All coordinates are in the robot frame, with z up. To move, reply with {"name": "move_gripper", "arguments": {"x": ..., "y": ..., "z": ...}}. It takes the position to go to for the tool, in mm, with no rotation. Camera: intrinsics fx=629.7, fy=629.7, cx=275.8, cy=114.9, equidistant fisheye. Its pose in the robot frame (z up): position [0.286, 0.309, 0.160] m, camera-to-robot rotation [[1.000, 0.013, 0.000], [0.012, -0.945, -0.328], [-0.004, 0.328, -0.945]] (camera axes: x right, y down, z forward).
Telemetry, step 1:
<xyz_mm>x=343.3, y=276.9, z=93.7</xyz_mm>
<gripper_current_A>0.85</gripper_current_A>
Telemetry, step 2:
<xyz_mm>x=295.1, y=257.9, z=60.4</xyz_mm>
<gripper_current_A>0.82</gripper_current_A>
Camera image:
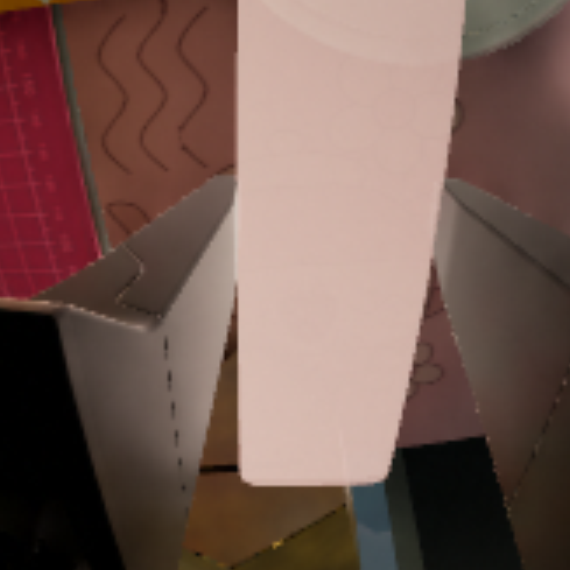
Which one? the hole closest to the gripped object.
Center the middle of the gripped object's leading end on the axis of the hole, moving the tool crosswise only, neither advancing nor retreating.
{"name": "move_gripper", "arguments": {"x": 275.5, "y": 254.2, "z": 50.6}}
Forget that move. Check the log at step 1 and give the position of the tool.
x=343.3, y=276.9, z=93.7
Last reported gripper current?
0.82 A
